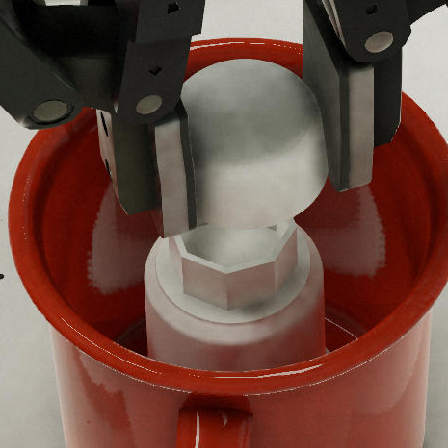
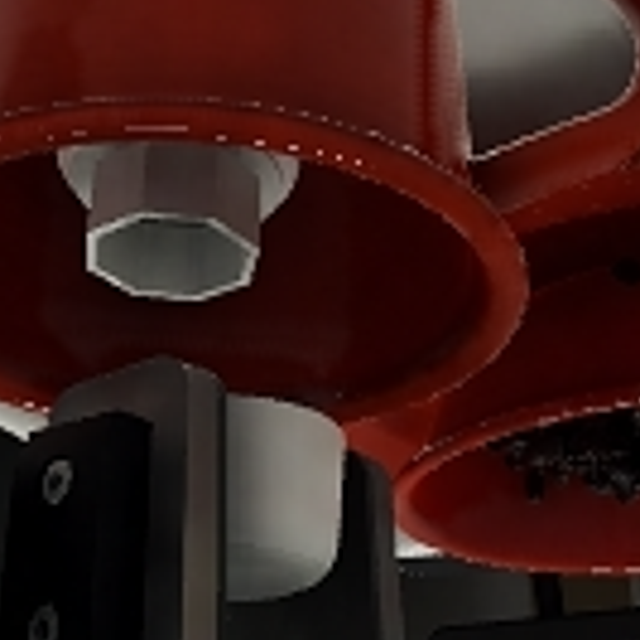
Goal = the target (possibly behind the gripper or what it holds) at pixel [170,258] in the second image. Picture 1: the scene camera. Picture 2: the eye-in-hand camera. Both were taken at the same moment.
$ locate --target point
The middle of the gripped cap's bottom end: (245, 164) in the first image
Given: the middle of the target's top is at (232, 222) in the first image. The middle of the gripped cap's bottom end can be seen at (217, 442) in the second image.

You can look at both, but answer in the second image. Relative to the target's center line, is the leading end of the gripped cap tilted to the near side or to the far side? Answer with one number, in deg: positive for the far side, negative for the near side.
0
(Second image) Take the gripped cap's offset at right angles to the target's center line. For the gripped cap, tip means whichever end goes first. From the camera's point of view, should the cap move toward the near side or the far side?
Toward the far side.
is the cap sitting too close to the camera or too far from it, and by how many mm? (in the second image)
too close to the camera, 7.0 mm
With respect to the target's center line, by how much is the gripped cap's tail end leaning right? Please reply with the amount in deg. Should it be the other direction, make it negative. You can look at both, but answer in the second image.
1
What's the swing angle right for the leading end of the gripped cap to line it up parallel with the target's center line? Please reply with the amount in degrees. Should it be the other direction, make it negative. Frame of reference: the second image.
1
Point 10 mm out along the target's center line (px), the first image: (231, 191)
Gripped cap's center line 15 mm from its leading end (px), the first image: (243, 114)
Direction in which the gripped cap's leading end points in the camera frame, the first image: [0.06, 0.62, 0.79]
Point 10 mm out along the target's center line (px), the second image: (166, 320)
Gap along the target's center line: 29.9 mm
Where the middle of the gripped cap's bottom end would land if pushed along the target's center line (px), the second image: (226, 237)
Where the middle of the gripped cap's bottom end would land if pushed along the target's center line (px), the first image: (249, 260)
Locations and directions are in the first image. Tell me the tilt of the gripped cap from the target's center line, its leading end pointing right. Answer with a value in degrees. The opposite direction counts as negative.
1
